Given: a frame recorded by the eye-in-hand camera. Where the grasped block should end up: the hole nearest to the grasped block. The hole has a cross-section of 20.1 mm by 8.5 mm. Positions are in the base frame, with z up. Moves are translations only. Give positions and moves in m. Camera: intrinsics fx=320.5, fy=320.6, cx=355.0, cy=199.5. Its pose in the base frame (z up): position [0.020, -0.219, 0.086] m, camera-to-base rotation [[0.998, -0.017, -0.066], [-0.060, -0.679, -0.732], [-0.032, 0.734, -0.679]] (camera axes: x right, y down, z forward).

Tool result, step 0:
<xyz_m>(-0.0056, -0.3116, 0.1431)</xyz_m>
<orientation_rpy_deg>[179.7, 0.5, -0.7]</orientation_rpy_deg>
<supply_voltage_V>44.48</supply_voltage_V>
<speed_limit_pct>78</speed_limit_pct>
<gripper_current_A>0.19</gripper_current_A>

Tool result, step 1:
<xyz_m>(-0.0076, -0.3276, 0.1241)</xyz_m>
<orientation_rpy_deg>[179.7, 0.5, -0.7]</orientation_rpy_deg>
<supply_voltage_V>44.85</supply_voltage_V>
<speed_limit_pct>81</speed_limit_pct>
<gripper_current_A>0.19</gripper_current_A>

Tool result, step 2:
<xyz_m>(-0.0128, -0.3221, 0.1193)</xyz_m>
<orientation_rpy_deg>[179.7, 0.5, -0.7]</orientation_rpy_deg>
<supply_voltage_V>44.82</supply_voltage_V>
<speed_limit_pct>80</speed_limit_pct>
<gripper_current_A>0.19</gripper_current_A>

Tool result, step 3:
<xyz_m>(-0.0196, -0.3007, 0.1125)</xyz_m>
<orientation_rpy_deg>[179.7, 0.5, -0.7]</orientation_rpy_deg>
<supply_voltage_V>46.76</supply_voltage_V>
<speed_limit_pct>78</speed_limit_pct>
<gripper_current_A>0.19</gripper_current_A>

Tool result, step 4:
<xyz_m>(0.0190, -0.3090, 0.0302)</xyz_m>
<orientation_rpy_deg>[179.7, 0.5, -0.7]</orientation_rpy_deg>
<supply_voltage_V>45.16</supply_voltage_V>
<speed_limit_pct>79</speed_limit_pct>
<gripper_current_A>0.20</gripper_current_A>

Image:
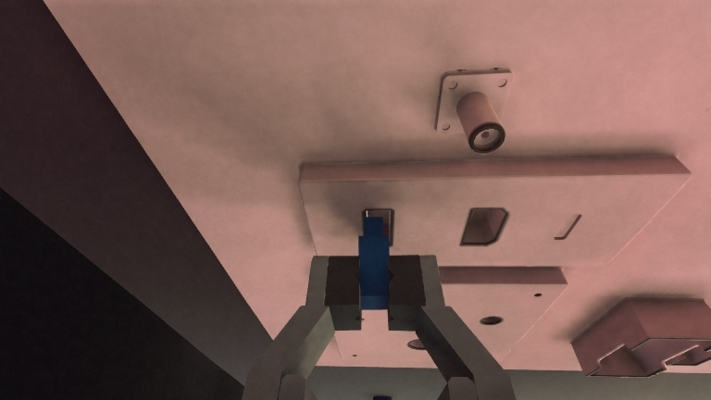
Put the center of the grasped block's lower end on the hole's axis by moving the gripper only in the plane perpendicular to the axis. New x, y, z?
(0.0207, -0.3108, 0.0302)
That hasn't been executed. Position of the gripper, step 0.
(-0.0056, -0.3116, 0.1431)
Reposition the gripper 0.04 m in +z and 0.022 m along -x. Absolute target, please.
(-0.0030, -0.3090, 0.0702)
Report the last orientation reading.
[179.7, 0.5, -0.7]
